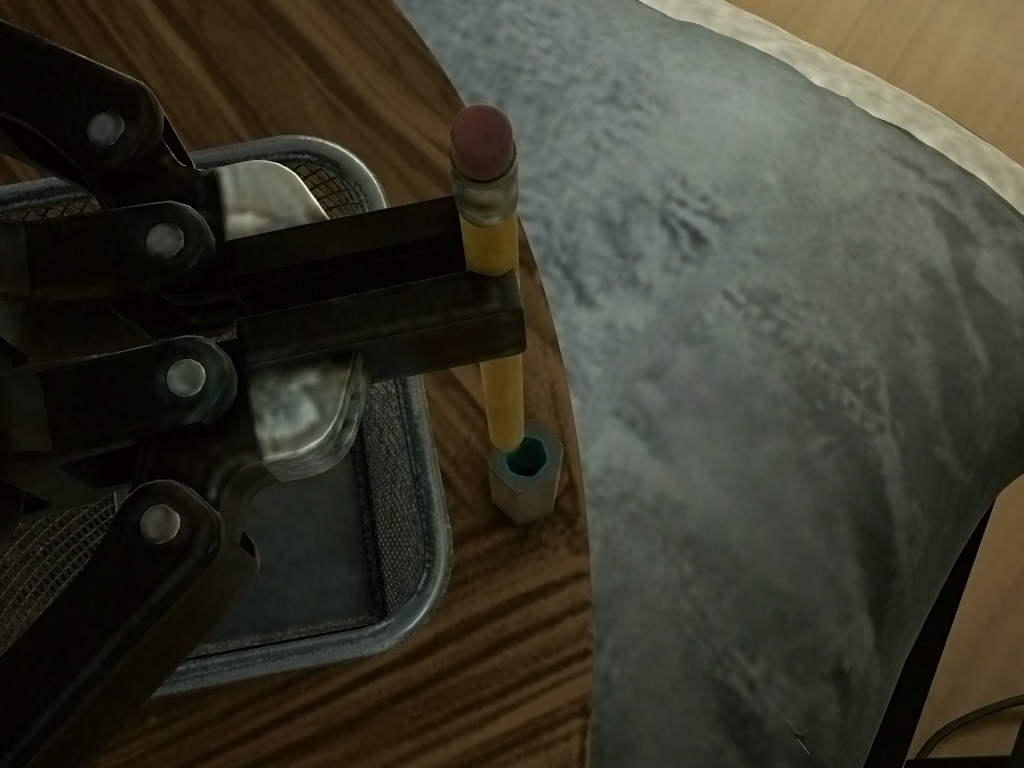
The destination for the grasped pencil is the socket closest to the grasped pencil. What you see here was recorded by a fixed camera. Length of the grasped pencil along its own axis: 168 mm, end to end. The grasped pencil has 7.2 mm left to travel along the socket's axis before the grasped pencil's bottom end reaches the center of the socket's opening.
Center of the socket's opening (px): [525, 456]
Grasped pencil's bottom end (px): [508, 450]
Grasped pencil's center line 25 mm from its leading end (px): [506, 425]
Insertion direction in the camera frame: [0.01, 0.25, 0.97]
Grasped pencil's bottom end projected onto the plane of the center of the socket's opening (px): [508, 457]
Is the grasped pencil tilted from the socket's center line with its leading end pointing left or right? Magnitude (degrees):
0 degrees
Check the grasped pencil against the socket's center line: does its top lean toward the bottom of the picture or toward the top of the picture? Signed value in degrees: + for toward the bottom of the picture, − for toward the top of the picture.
0
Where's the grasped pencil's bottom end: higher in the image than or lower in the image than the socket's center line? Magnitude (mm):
0 mm
